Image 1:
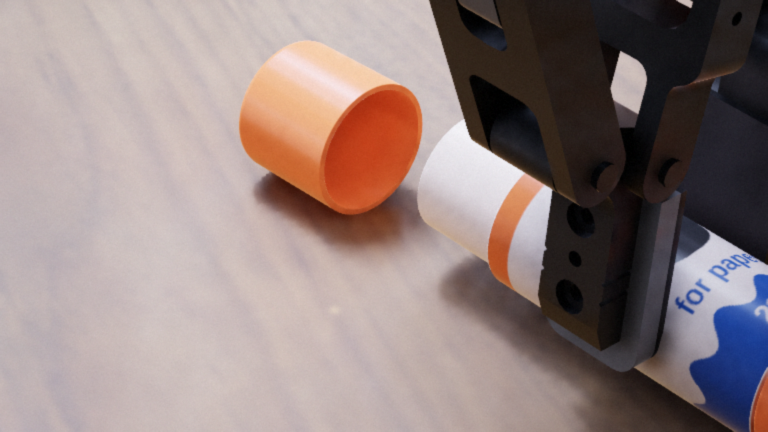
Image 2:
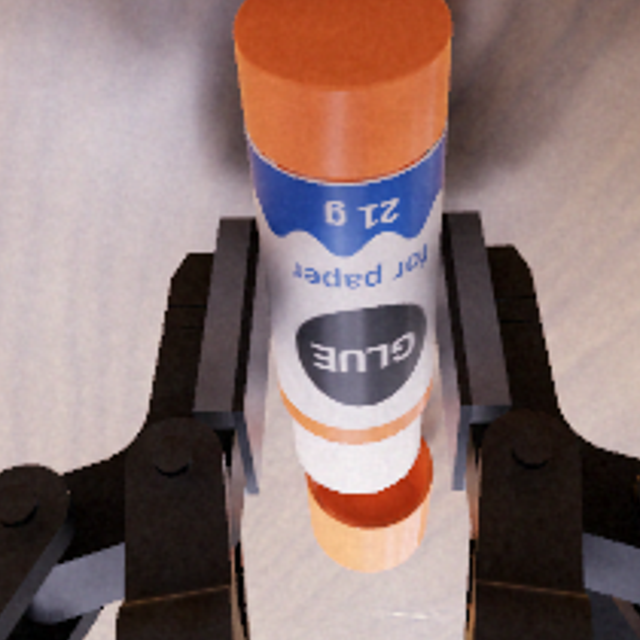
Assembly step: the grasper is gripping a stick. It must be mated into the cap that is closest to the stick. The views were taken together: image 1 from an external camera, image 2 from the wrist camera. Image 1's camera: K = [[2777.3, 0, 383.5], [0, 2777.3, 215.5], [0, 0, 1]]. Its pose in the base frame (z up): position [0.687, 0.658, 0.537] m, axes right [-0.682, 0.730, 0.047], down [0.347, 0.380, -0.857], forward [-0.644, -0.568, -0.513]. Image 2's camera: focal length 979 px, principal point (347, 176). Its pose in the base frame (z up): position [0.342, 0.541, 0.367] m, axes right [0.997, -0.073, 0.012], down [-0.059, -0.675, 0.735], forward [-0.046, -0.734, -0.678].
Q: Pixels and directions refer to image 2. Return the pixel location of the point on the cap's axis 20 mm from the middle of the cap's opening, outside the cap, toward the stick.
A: (369, 421)
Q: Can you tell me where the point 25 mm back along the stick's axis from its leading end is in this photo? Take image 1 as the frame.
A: (558, 229)
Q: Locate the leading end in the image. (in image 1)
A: (463, 170)
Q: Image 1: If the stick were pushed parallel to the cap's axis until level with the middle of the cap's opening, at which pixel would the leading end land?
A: (382, 125)
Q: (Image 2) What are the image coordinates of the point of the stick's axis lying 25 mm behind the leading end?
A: (354, 361)
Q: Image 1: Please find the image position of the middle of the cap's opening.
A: (372, 149)
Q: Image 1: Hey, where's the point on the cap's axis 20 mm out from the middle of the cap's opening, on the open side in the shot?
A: (443, 190)
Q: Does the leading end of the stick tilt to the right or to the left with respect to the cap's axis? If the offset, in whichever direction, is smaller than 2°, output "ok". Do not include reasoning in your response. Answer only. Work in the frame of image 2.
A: ok
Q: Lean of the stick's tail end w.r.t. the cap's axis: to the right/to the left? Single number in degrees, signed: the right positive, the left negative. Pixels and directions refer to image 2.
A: -1
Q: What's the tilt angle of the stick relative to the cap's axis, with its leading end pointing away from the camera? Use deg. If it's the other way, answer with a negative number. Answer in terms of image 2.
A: -3
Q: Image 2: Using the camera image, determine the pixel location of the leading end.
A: (357, 436)
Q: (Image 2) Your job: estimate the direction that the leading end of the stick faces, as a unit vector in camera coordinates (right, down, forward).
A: [0.03, 0.72, 0.69]
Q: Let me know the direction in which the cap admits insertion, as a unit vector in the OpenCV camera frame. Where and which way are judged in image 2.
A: [0.01, 0.68, 0.73]
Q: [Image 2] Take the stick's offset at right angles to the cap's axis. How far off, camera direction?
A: 5 mm too close to the camera.
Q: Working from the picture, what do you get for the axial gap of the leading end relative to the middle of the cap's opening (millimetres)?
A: 22 mm
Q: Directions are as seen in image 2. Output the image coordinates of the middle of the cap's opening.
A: (369, 466)
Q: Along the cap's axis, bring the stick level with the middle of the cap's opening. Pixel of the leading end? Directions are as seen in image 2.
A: (358, 487)
